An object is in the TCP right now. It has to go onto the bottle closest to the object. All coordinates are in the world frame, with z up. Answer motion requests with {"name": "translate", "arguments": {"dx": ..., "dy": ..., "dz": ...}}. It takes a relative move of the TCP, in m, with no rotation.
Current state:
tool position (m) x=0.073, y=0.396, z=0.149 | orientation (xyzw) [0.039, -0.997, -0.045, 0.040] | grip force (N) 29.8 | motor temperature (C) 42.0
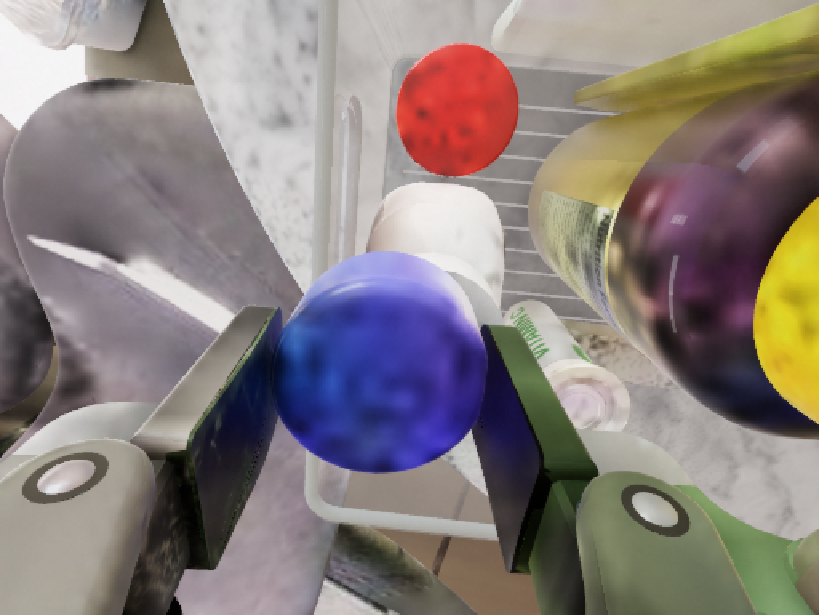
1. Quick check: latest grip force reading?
29.8 N

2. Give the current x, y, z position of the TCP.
x=0.073, y=0.396, z=0.149
